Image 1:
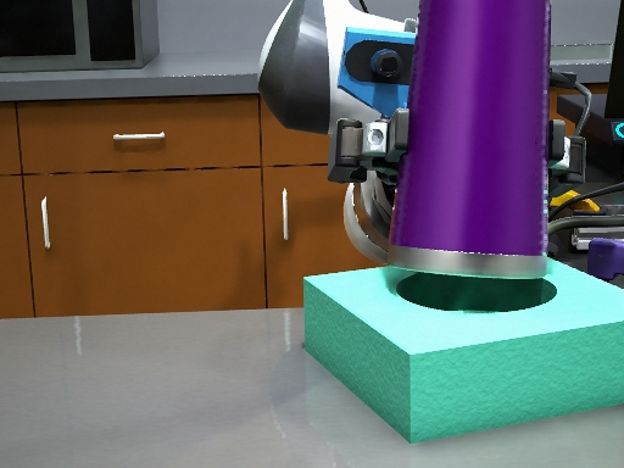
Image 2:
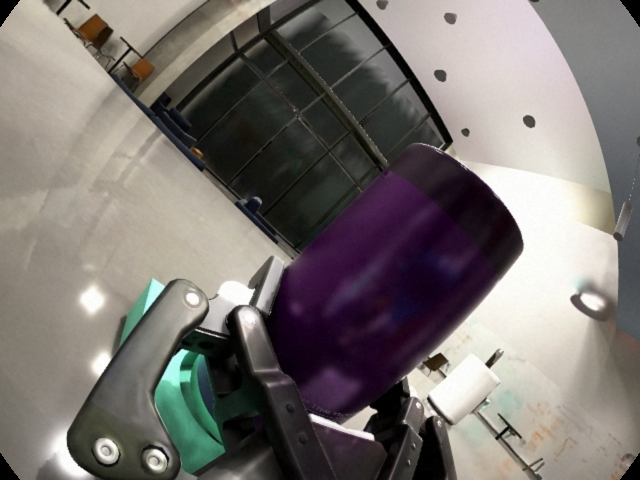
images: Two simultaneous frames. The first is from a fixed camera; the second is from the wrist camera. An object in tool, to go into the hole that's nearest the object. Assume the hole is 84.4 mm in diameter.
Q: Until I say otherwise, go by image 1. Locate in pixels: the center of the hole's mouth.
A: (475, 288)
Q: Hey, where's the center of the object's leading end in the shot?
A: (465, 271)
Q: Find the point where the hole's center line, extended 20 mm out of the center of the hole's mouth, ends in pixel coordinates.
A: (476, 252)
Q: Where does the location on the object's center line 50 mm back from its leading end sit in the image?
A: (472, 176)
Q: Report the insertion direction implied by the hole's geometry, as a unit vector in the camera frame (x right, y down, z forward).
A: [0.03, 0.97, 0.24]
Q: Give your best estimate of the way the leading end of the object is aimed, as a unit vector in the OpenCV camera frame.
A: [-0.06, 1.00, 0.05]
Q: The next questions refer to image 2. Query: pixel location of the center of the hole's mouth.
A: (238, 397)
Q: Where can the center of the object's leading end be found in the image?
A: (253, 397)
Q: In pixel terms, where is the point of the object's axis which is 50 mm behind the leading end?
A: (305, 356)
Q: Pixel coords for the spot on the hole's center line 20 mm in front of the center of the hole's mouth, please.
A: (258, 381)
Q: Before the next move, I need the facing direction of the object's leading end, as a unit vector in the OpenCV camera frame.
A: [-0.66, 0.72, 0.23]
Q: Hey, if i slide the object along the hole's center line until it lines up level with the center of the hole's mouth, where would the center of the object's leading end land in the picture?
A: (244, 404)
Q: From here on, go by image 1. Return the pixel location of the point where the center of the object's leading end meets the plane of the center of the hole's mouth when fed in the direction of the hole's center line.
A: (465, 287)
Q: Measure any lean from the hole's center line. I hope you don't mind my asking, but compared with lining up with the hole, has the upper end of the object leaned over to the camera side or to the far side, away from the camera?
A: Far side
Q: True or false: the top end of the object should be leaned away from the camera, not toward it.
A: False
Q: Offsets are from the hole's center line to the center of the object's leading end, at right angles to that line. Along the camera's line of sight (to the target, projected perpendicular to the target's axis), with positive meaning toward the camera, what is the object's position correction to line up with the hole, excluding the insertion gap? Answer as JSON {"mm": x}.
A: {"mm": 1.7}
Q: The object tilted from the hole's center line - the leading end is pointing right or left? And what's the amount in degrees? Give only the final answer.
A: Left, 3°
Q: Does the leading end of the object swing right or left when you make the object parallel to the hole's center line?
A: Right
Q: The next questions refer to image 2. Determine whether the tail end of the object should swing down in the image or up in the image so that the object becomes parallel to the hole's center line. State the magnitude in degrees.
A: Up, 1°
